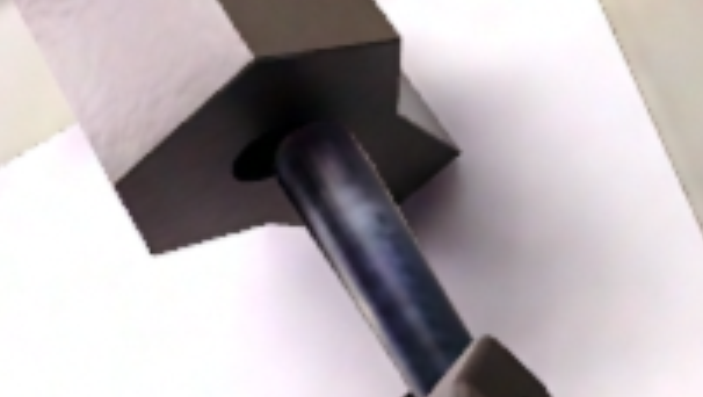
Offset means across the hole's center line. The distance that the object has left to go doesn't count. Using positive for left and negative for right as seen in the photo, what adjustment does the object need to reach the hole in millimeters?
+5.8 mm
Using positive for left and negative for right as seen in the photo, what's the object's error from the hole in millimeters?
-5.8 mm
